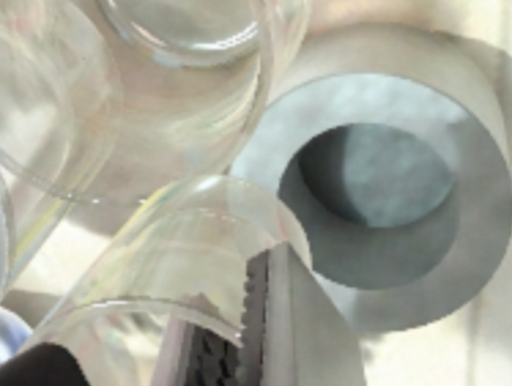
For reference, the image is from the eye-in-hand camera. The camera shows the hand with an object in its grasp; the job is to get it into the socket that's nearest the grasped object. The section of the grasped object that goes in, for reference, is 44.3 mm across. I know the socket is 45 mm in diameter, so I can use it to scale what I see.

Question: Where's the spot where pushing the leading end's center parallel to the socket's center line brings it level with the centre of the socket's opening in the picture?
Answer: x=255, y=175
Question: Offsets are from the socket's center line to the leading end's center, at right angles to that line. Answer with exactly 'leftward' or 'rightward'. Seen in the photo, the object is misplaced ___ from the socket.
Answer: leftward
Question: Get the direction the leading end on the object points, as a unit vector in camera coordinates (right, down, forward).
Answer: [0.07, -0.30, 0.95]
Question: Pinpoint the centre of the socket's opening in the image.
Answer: x=367, y=208
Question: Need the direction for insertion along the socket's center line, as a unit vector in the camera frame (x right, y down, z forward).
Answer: [0.10, -0.29, 0.95]
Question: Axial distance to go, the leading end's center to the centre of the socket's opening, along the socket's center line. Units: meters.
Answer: 0.0392 m
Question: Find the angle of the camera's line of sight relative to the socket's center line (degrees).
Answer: 27
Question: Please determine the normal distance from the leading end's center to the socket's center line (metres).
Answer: 0.0287
